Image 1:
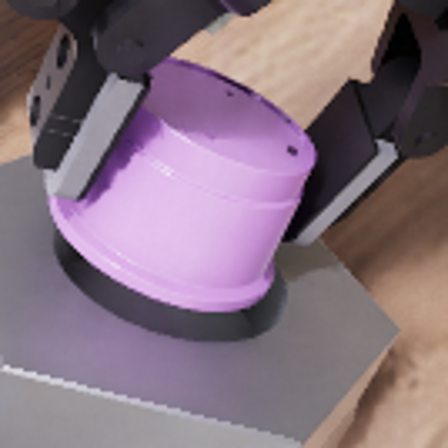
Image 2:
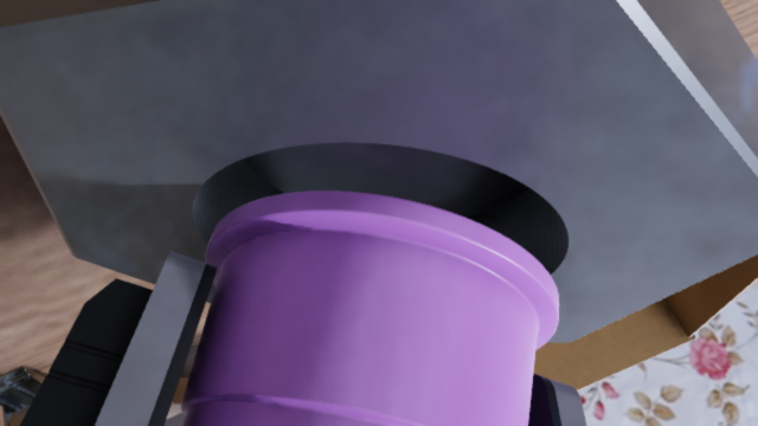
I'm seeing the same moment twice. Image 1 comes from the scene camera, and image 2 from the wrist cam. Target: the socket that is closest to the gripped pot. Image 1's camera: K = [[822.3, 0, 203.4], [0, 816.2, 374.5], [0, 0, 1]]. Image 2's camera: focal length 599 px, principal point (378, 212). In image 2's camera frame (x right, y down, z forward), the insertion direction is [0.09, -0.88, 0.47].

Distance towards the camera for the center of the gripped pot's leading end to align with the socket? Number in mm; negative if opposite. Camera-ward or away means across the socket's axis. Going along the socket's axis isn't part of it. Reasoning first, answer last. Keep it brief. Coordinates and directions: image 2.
Image 2: leading end at (380, 288), socket at (378, 247)
Image 1: leading end at (163, 233), socket at (174, 262)
Let g be the gap along the axis, d the offset away from image 2's camera, and s the offset to the right in image 2
s ≈ 1.0 mm
In image 2 it looks 6.8 mm out along the axis: 0.91 g + 0.42 d = 6.8
In image 1 it looks -4.8 mm across the axis (right is positive): -0.76 d - 0.65 s = -4.8
Solving: g = 5.0 mm, d = 5.5 mm
Answer: 5.5

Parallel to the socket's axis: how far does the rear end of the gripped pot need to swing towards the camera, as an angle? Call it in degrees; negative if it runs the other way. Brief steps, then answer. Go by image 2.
If it were straight, the gripped pot would be seen about 69° from end-on
It's seen about 66° from end-on
Its rear end leans 69 - 66 = 3° nearer to the camera, so its leading end points further from the camera
Answer: -3

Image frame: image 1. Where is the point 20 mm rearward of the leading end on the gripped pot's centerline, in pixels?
(196, 164)

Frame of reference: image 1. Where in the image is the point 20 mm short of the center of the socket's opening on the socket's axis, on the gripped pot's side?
(198, 193)

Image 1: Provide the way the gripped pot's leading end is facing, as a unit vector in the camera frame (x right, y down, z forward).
[-0.41, 0.70, 0.59]

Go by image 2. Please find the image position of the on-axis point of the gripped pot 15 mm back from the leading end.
(363, 375)

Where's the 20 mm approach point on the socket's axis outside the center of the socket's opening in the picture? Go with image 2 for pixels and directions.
(366, 369)

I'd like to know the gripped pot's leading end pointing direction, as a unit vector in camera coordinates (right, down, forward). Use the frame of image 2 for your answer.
[0.18, -0.84, 0.52]

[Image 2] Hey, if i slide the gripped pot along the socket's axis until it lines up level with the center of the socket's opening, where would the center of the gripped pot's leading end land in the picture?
(382, 261)

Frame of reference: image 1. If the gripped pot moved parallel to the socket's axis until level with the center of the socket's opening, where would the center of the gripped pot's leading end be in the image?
(158, 250)

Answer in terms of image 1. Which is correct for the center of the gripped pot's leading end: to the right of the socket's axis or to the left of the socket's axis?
left

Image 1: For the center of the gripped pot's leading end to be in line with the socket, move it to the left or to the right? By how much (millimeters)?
4.7 mm right

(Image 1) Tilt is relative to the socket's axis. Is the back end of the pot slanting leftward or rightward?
It slants rightward.

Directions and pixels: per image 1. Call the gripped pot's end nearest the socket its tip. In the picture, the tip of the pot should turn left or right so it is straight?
right
